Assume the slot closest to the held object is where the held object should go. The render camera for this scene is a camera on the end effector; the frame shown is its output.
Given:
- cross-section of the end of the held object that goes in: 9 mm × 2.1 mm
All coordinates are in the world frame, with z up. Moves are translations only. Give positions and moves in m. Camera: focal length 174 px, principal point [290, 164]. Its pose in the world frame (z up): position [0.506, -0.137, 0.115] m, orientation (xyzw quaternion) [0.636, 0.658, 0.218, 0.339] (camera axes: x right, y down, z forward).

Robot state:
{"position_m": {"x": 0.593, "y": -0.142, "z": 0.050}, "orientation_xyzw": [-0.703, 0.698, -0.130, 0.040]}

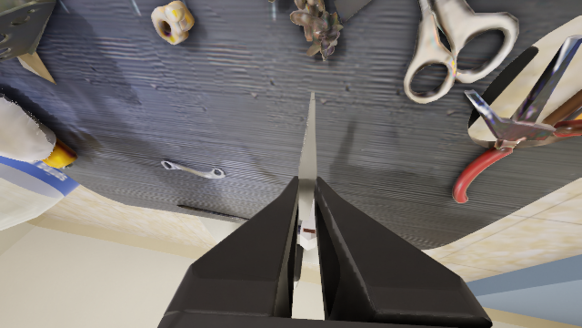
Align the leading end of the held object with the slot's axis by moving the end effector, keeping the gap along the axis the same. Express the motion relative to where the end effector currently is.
{"x": 0.000, "y": 0.005, "z": 0.003}
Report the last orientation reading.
[-0.703, 0.698, -0.130, 0.040]
